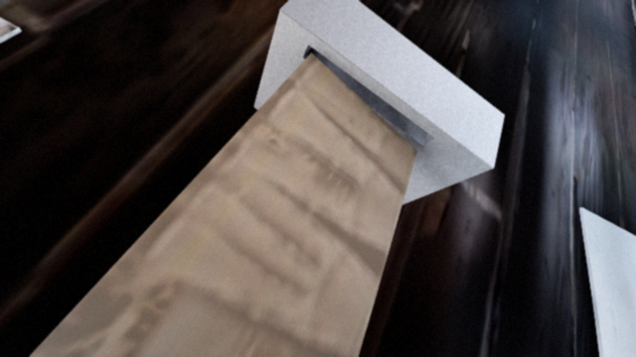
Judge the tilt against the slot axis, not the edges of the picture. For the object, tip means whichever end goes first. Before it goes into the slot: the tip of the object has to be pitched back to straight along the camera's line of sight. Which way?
Toward the lens
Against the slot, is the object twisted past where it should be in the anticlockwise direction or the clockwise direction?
clockwise
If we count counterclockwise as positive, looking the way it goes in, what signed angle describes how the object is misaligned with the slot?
-7.5°
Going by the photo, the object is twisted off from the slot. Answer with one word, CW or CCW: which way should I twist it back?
CCW
